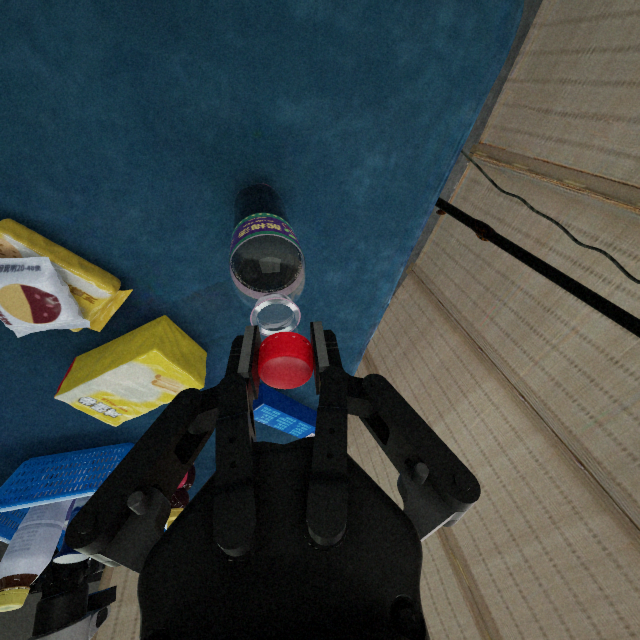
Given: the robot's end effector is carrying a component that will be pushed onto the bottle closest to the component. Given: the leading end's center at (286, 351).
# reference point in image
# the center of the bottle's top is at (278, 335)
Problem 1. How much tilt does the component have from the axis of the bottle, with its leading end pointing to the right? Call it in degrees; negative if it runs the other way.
8

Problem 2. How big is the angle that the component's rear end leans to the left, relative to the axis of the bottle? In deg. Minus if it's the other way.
8

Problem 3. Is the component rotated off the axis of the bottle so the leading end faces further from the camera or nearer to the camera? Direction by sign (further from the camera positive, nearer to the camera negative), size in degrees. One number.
1

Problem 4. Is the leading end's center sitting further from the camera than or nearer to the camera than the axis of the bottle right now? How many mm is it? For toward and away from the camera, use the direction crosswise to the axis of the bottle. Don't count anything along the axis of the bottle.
0 mm
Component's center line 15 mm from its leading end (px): (285, 370)
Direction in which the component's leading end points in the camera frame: [-0.08, -0.63, 0.77]
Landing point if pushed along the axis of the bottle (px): (283, 334)
